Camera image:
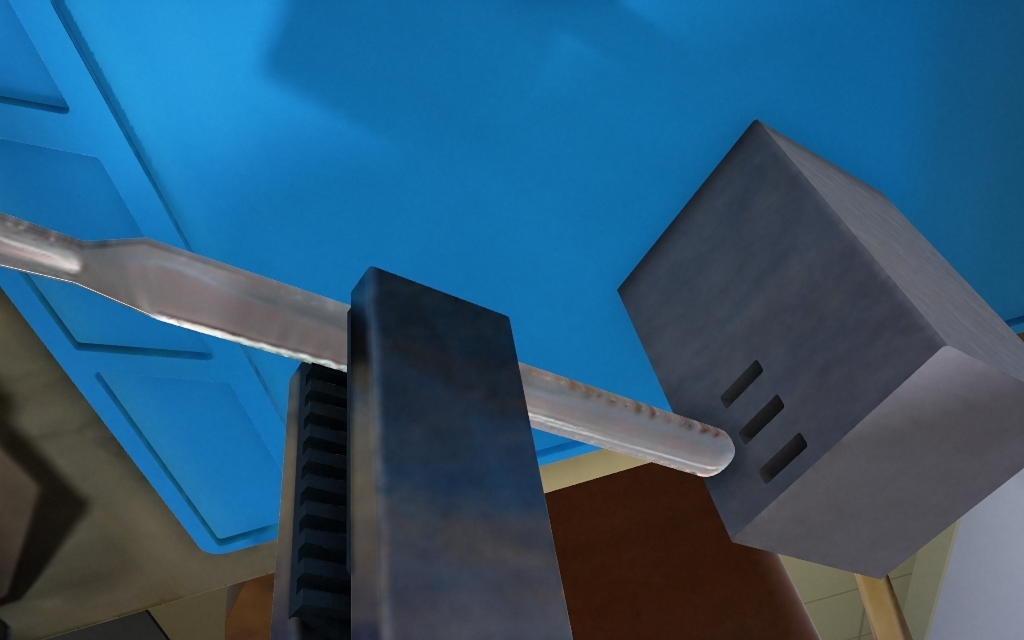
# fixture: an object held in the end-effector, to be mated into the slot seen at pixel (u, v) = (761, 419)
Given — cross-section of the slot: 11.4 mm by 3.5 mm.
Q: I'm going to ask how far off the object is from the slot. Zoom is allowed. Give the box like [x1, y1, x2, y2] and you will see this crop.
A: [620, 370, 870, 620]
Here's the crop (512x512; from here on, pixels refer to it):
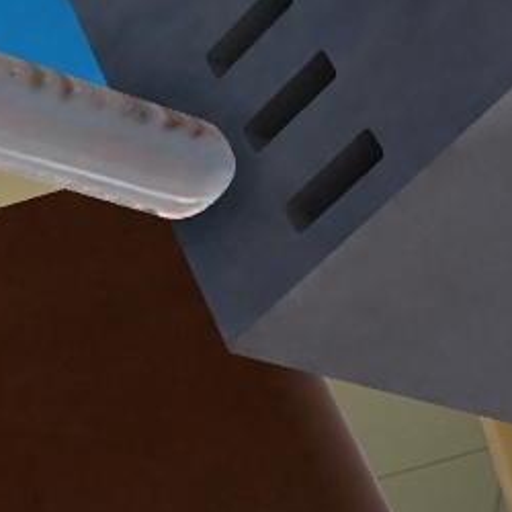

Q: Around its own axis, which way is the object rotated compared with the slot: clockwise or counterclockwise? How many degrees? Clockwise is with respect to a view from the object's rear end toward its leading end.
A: Counterclockwise, 12°

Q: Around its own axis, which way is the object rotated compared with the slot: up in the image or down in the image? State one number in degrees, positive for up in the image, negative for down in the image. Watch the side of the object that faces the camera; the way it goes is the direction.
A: 12

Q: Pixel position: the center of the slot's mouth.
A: (288, 102)

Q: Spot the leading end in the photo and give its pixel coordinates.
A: (221, 184)

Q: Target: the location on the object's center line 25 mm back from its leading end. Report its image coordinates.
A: (16, 120)

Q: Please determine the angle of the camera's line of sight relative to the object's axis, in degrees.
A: 45°

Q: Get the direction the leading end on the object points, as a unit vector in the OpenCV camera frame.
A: [0.82, 0.30, 0.48]

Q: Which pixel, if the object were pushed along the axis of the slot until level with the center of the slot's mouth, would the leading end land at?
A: (244, 191)

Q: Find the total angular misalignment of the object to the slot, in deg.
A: 1°
